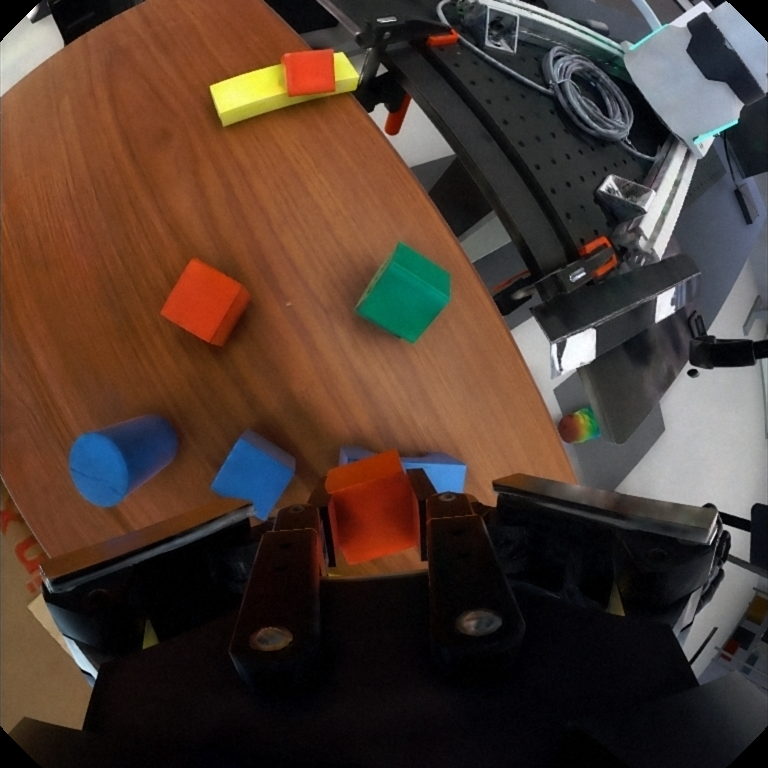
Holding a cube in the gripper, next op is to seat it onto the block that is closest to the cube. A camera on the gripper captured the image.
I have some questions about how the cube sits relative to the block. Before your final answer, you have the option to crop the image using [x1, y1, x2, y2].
[100, 270, 520, 690]
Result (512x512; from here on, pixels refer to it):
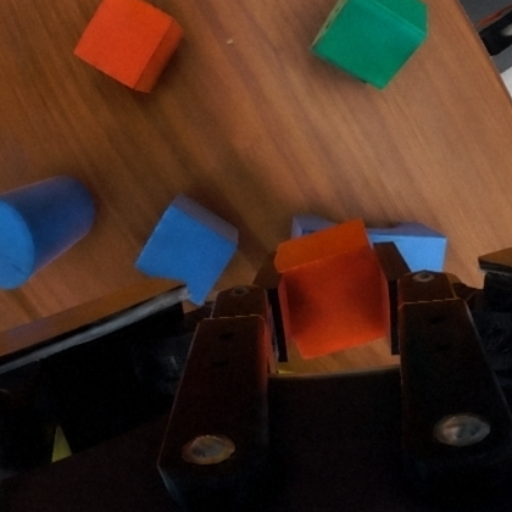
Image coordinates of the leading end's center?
(332, 268)
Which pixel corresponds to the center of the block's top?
(374, 269)
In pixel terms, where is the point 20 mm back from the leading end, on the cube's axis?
(333, 290)
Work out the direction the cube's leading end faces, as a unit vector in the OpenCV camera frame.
[-0.04, -0.05, 1.00]
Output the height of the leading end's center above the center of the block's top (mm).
16.2
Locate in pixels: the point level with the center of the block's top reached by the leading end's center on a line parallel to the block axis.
(323, 254)
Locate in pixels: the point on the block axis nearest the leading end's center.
(388, 283)
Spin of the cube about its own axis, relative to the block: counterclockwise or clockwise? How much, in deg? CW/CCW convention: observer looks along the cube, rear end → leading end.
25° counterclockwise
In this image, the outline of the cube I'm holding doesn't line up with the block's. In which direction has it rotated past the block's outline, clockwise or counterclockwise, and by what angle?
Counterclockwise, 25°.
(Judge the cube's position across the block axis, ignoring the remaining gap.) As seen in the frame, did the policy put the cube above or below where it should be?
Above
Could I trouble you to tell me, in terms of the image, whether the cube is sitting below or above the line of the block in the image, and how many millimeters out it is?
Above, 7.7 mm
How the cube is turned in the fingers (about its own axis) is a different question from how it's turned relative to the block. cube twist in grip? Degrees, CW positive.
-13°
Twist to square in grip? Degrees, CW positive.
+13°
